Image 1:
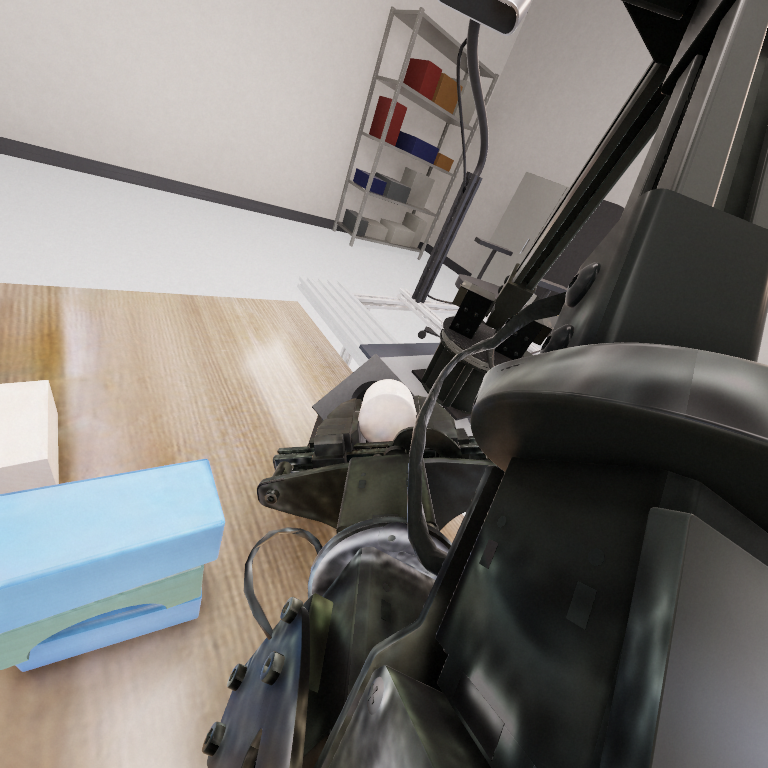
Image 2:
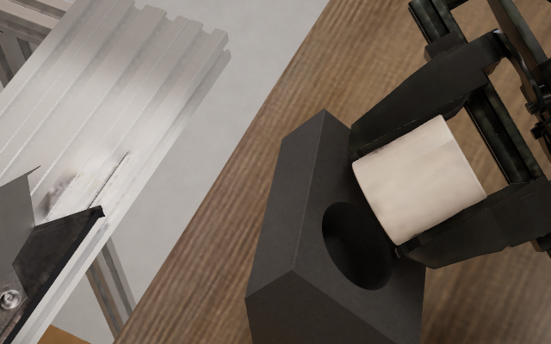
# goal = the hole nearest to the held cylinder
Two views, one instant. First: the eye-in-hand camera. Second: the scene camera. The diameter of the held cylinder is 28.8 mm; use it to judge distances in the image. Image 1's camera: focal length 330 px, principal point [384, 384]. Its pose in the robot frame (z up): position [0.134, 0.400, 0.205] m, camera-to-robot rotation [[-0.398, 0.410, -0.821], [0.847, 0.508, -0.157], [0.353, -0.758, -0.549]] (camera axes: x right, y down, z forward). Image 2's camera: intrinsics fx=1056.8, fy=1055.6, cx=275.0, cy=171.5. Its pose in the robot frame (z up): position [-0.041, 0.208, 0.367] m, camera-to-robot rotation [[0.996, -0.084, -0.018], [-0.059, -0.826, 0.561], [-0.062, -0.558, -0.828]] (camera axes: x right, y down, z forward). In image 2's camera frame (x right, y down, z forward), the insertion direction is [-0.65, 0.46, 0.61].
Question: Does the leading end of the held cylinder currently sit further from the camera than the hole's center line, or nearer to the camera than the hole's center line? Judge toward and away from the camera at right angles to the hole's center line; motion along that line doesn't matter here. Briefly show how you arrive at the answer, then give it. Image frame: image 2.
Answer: Leading end at [374, 204], hole at [357, 245]
Gap along the axis ≈ 11.4 mm
Pushed straight in, it lands at [348, 220]
Its miss has a component of 5.2 px further from the camera
Scale that way ≈ 1.88 px/mm
Offset = 5.2 / 1.88 = 2.8 mm
Answer: further

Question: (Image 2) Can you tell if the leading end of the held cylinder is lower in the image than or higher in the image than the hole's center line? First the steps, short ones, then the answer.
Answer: Leading end at [374, 204], hole at [357, 245]
Gap along the axis ≈ 11.4 mm
Pushed straight in, it lands at [348, 220]
Its miss has a component of 25.8 px toward the top of the picture
Scale that way ≈ 3.24 px/mm
Offset = 25.8 / 3.24 = 8.0 mm
Answer: higher

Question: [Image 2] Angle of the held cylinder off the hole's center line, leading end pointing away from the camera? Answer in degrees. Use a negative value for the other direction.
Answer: -28
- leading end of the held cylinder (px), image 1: [388, 403]
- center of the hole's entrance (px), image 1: [374, 404]
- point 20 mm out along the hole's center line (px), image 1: [373, 397]
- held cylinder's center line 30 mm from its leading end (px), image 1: [387, 421]
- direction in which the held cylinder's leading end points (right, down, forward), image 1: [0.02, -0.23, 0.97]
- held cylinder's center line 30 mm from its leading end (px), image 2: [461, 156]
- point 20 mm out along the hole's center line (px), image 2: [404, 217]
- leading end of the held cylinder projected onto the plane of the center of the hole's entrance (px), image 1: [388, 407]
